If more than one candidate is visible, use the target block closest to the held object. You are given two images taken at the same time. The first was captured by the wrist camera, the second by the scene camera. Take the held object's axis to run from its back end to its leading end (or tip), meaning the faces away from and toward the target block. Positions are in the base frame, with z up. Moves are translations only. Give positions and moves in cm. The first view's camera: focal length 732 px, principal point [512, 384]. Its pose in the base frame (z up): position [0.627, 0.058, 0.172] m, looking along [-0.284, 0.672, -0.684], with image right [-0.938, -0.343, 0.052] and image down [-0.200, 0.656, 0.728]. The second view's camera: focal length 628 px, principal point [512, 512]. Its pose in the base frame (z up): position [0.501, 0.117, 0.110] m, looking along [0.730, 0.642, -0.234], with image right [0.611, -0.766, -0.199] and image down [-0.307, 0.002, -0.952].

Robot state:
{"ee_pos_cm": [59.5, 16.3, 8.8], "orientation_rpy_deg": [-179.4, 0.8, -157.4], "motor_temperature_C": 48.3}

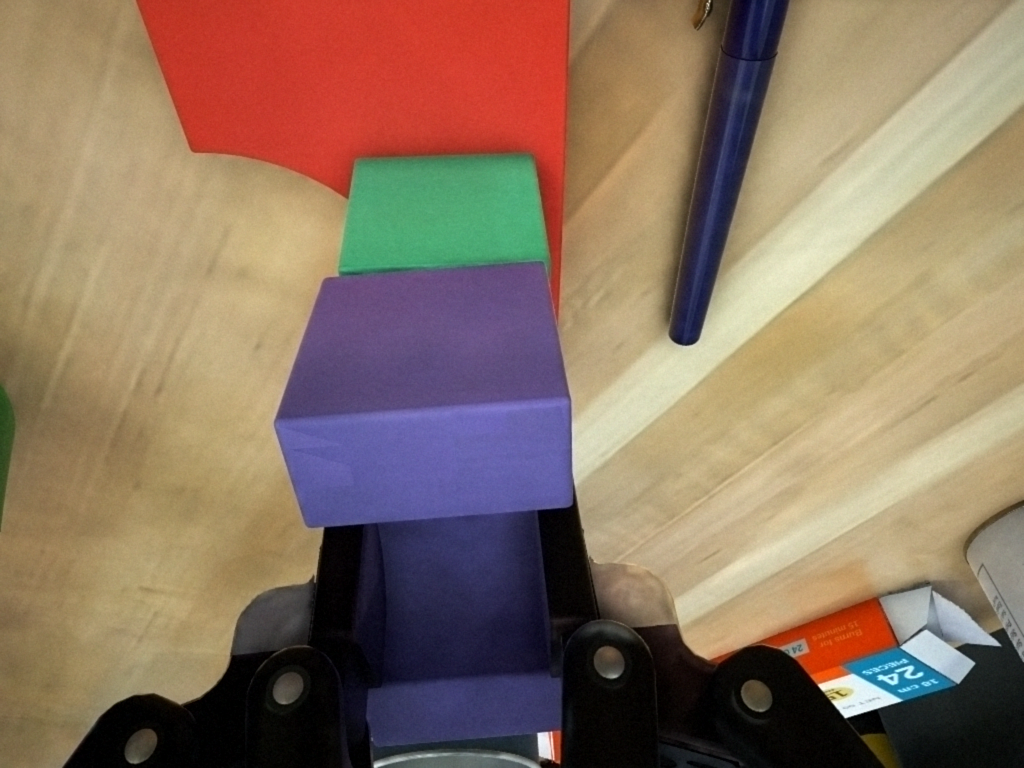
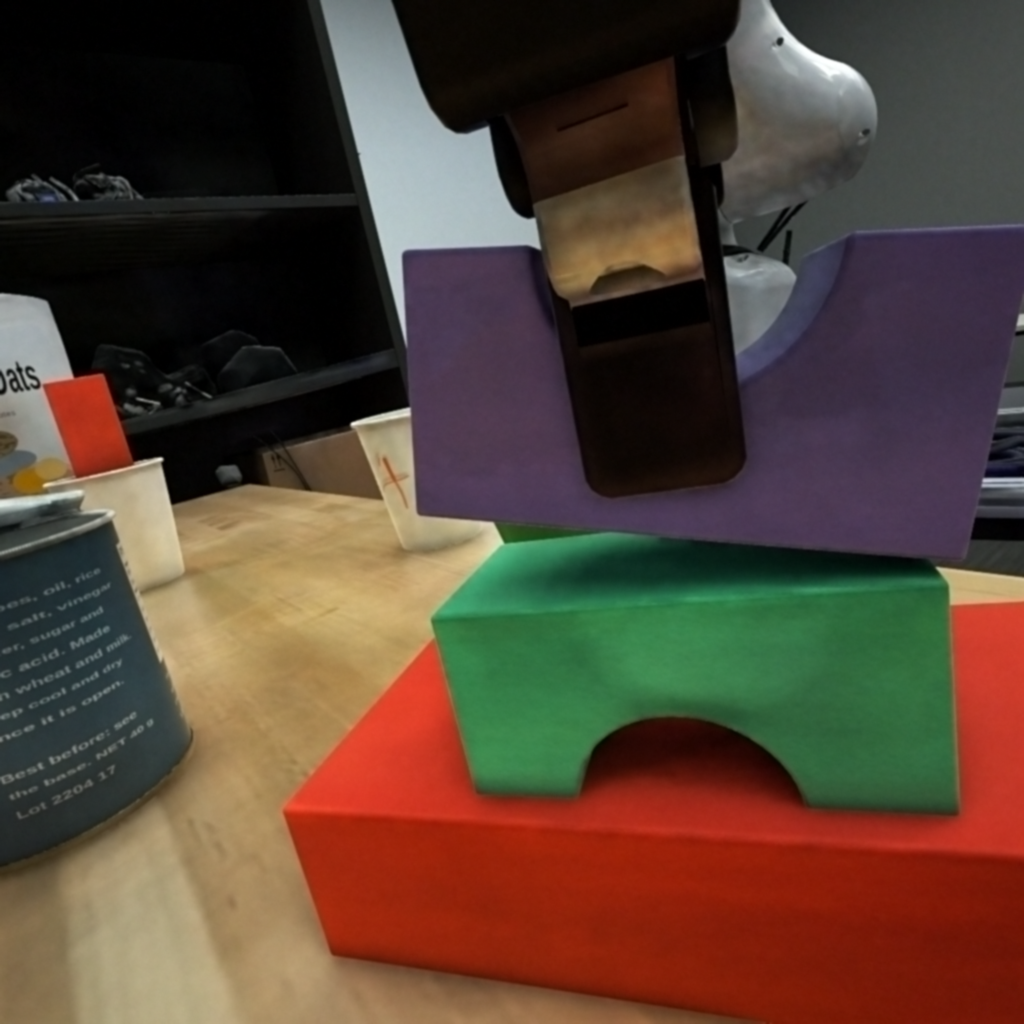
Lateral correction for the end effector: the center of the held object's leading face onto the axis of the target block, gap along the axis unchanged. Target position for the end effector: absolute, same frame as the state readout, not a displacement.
[59.4, 16.4, 8.8]
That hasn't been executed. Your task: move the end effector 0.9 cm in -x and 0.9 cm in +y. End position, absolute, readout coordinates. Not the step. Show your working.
Now at [59.5, 16.3, 8.8]
Move by [-0.9, 0.9, 0.0]
x: 59.5 - 0.9 = 58.6
y: 16.3 + 0.9 = 17.2
z: 8.8 + 0.0 = 8.8
Answer: [58.6, 17.2, 8.8]
